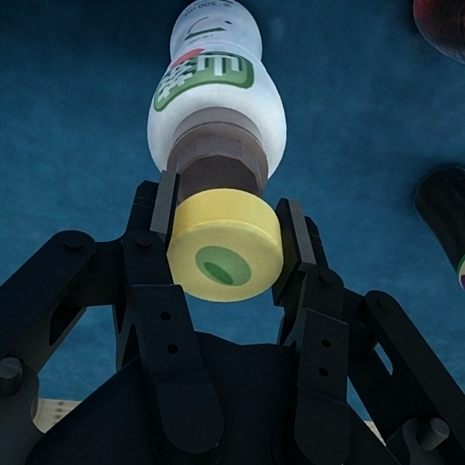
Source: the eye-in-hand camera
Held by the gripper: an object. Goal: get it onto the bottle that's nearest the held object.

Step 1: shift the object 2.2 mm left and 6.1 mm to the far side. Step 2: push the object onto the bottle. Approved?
No. That move goes the wrong way. Swing the object's tail end 8° to the near side, pivoting on its leading end. Move the object 2.2 mm left and 6.1 mm to the near side. Then slide it straight on.
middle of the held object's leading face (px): (224, 230)
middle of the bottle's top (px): (217, 191)
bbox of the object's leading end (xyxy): [168, 186, 279, 266]
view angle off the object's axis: 44°
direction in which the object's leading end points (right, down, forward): [0.00, -0.69, 0.72]
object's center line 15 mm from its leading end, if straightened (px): (225, 256)
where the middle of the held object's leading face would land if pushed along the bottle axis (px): (223, 205)
